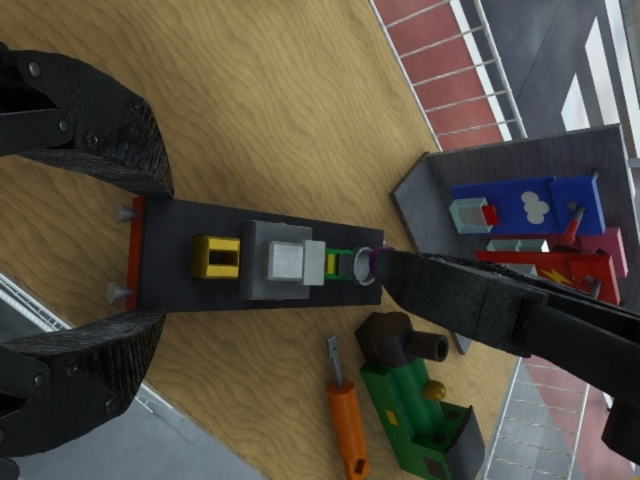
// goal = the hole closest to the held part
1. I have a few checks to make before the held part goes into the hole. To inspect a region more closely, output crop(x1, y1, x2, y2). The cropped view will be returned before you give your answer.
crop(320, 220, 420, 320)
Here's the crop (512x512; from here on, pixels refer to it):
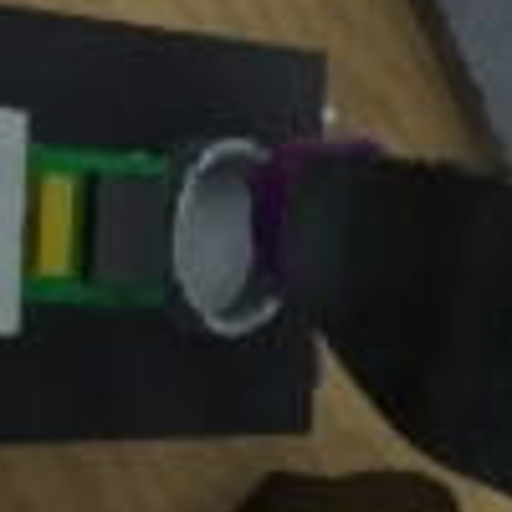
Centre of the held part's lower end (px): x=296, y=217
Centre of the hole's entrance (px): x=237, y=237
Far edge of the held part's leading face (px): x=344, y=219
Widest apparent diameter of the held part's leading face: 156 px
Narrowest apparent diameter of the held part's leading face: 98 px
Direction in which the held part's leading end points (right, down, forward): [-0.70, 0.02, 0.72]
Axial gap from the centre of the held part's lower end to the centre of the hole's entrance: 6.8 mm
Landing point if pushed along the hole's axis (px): x=249, y=216
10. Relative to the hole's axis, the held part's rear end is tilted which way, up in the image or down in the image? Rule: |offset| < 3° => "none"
none
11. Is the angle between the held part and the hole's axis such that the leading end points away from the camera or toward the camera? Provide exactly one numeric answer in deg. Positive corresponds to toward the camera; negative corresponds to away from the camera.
-1
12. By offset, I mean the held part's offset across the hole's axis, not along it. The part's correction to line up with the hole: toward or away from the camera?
Toward
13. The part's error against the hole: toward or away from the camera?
Away
